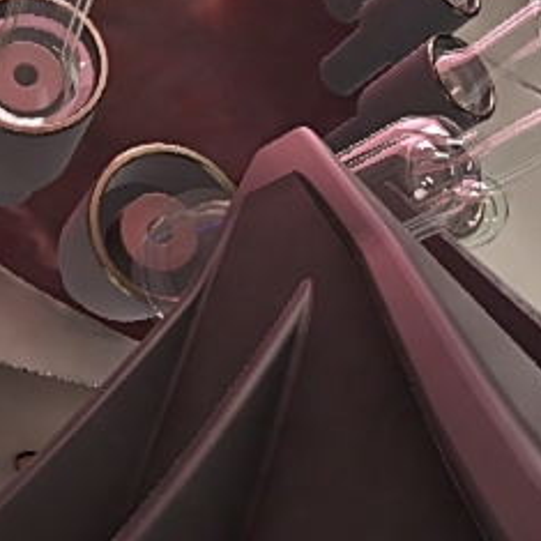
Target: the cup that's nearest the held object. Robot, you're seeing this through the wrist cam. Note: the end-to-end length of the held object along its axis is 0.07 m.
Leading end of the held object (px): [186, 278]
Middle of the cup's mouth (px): [173, 223]
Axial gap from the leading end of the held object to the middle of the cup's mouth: 4.2 mm
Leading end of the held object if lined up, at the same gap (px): [180, 218]
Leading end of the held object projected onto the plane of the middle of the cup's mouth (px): [179, 281]
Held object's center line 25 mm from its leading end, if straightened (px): [240, 257]
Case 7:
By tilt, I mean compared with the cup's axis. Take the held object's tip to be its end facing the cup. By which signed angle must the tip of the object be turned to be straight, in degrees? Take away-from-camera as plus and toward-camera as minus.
+9°
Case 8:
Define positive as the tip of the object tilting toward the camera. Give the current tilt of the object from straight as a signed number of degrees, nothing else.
9
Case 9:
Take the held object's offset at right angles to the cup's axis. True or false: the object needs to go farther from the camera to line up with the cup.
True
